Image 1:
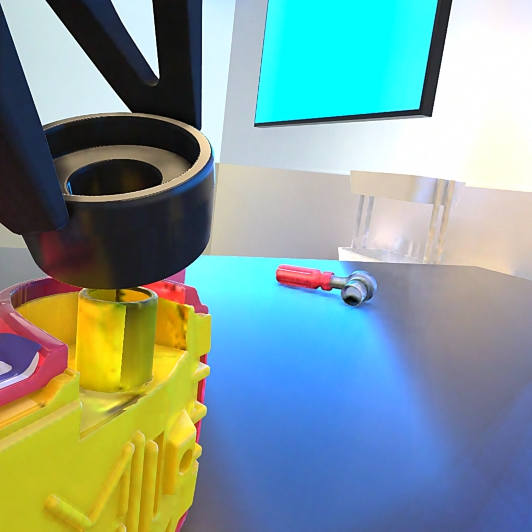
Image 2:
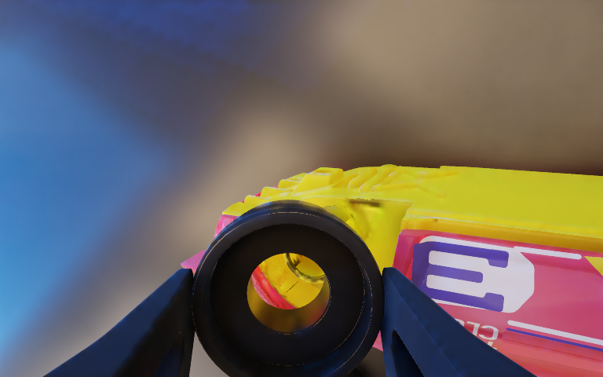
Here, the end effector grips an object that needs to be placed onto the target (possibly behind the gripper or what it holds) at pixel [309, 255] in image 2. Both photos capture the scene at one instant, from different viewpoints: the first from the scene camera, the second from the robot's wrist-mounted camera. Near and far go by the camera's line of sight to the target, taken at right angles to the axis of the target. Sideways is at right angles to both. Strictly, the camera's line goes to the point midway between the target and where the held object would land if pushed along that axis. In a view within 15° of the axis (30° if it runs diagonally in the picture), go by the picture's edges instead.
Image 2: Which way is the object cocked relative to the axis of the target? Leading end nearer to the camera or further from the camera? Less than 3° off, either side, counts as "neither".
Further

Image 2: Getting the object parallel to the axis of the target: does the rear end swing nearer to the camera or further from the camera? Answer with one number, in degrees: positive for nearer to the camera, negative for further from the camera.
-25

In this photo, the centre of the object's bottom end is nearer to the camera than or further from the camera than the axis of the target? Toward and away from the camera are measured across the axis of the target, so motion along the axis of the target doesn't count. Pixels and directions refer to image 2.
Nearer

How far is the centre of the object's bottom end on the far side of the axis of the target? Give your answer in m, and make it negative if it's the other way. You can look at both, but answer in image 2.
-0.0008
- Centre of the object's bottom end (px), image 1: (124, 233)
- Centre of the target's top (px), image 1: (119, 293)
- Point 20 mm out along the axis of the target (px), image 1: (124, 217)
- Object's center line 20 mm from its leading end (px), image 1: (112, 162)
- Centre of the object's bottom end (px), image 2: (288, 274)
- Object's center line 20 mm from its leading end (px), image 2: (288, 301)
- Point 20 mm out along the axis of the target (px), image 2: (280, 281)
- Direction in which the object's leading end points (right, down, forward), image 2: [-0.03, -0.13, 0.99]
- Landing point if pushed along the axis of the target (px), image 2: (310, 253)
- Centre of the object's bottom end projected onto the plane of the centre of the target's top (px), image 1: (120, 293)
